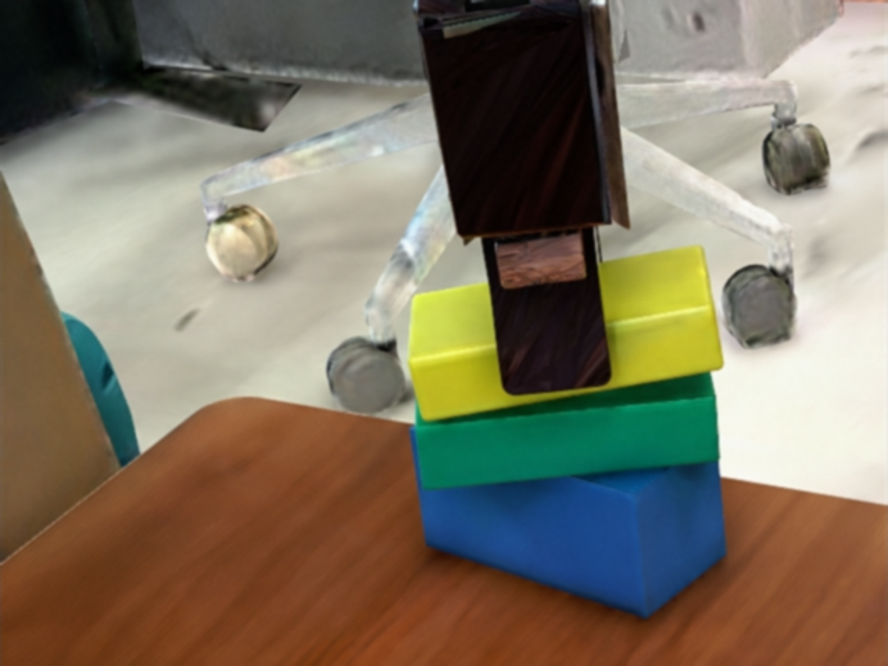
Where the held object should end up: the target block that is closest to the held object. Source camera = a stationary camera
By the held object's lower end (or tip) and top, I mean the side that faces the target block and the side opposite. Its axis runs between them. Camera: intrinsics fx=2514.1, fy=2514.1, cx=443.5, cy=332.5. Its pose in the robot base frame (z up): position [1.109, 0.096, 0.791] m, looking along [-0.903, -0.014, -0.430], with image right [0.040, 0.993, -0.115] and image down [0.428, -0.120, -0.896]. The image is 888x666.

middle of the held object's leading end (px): (571, 364)
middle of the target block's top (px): (561, 380)
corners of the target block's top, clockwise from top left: (414, 364), (703, 334), (717, 396), (413, 428)
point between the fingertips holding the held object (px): (556, 348)
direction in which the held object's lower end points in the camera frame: [0.21, 0.88, 0.43]
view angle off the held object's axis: 63°
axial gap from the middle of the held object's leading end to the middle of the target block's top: 6 mm
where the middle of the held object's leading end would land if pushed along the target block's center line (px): (573, 389)

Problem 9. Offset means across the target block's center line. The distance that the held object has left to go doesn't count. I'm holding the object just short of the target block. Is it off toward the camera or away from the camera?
It's off toward the camera.

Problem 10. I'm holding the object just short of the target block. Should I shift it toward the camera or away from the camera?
I should shift it away from the camera.

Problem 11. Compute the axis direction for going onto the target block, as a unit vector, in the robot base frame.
[0.00, 0.00, -1.00]

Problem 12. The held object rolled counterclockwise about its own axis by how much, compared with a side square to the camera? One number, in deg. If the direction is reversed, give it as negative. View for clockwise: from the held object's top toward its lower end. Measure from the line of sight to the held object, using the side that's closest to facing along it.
-4

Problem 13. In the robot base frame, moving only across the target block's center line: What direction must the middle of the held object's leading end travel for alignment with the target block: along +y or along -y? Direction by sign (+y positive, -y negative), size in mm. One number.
-2

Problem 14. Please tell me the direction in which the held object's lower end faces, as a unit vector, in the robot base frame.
[-0.01, 0.09, -1.00]

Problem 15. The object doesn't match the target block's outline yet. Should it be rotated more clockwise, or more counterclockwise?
It should be rotated more counterclockwise.

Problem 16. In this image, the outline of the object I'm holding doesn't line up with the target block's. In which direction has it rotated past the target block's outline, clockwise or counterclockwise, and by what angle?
Clockwise, 2°.

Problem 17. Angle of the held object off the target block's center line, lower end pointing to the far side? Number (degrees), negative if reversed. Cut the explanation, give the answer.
1

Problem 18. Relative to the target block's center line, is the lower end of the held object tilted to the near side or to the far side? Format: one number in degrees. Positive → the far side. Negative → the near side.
1
